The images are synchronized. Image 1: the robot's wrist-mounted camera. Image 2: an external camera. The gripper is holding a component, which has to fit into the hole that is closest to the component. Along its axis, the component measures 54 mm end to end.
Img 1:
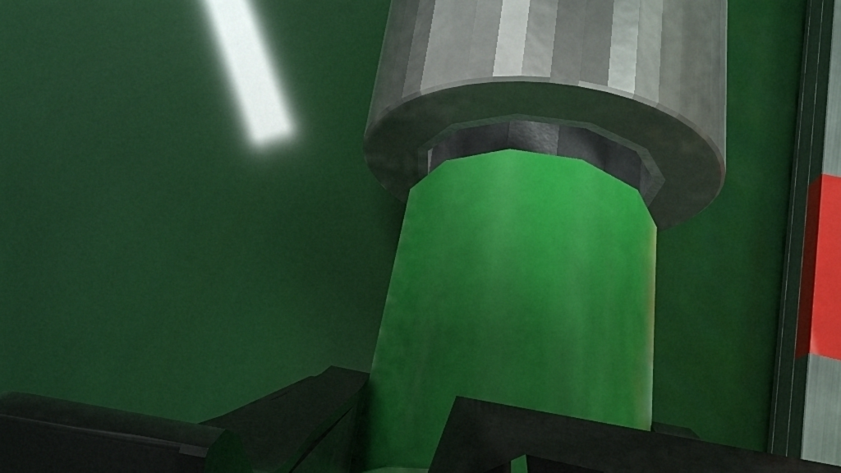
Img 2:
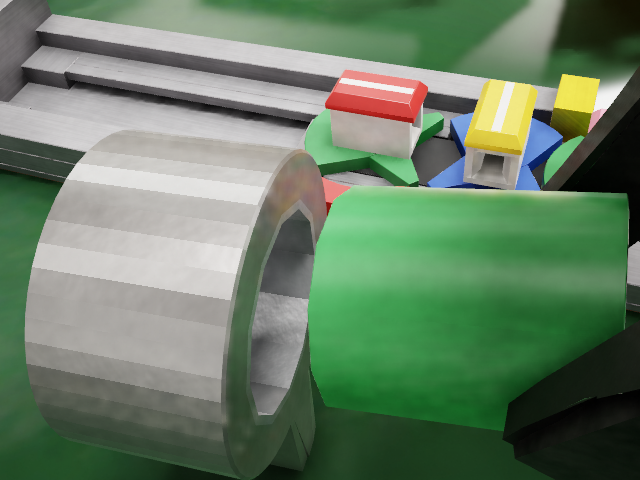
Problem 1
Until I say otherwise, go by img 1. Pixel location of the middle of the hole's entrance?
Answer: (536, 178)

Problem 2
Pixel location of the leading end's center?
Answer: (527, 223)

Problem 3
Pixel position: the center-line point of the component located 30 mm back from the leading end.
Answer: (509, 369)

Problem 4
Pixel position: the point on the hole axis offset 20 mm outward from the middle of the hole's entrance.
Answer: (526, 265)

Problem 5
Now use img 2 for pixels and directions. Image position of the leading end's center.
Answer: (347, 297)

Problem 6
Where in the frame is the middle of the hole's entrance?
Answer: (285, 312)

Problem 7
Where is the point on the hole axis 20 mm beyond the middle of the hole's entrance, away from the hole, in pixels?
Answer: (370, 327)

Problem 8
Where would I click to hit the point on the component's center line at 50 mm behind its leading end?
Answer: (597, 318)

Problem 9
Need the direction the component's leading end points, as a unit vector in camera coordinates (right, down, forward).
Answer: [-0.93, -0.05, 0.35]

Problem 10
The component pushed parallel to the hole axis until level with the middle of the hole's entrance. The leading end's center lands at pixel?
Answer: (277, 285)

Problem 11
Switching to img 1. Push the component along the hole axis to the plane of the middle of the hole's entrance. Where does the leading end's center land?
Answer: (535, 151)

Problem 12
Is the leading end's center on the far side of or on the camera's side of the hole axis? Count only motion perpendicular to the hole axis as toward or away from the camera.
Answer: camera's side

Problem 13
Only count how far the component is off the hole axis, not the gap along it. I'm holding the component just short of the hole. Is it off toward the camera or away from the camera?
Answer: It's off toward the camera.

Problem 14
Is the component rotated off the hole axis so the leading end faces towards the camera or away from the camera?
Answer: away

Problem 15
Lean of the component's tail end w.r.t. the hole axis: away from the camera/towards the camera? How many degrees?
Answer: towards, 9°

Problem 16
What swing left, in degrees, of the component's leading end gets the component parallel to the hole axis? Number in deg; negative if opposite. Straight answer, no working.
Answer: 1

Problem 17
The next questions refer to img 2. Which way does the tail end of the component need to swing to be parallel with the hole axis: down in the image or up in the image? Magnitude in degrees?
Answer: down, 4°

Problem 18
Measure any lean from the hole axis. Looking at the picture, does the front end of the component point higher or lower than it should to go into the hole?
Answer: lower
